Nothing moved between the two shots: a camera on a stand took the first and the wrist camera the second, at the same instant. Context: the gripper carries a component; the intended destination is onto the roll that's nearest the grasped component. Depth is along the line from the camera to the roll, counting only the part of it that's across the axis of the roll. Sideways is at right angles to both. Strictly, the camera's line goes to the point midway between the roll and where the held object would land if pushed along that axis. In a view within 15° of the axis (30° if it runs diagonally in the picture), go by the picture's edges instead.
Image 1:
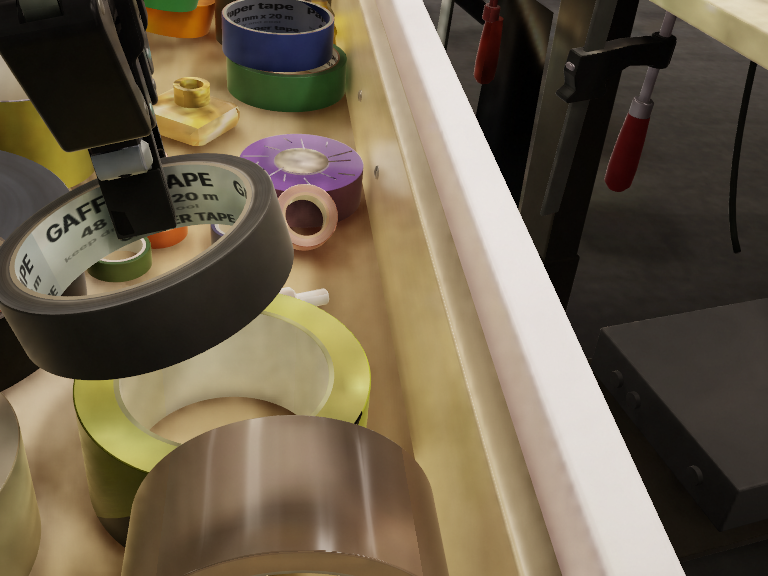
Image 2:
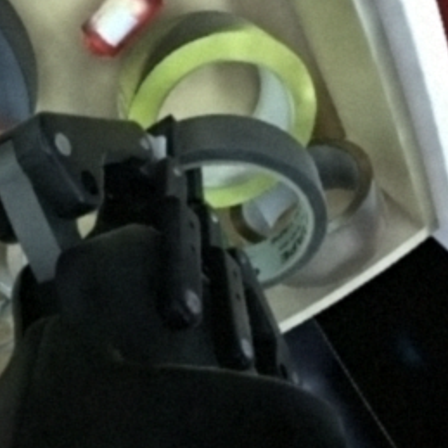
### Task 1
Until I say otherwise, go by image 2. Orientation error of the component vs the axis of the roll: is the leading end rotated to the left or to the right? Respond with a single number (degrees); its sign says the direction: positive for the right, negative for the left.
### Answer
16

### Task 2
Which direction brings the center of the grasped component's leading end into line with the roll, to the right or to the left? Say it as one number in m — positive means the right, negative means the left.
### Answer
0.020

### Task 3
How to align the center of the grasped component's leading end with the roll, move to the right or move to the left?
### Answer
right

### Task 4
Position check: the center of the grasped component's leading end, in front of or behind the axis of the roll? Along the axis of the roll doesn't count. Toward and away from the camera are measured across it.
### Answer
behind
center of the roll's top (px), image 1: (226, 371)
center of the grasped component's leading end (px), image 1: (160, 286)
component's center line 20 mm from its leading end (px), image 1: (137, 236)
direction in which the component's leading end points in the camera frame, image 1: [0.21, 0.80, 0.57]
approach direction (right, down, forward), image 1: [-0.08, 0.81, 0.59]
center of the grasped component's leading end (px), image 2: (219, 197)
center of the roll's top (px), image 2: (226, 127)
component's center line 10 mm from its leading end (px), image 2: (219, 211)
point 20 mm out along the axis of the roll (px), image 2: (237, 144)
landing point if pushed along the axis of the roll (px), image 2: (198, 153)
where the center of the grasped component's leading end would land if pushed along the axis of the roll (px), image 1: (169, 382)

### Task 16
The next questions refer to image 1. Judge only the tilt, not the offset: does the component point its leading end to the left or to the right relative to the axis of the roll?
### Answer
right

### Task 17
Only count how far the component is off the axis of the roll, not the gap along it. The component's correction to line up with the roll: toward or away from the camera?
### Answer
Away

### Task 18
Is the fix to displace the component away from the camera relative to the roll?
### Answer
Yes
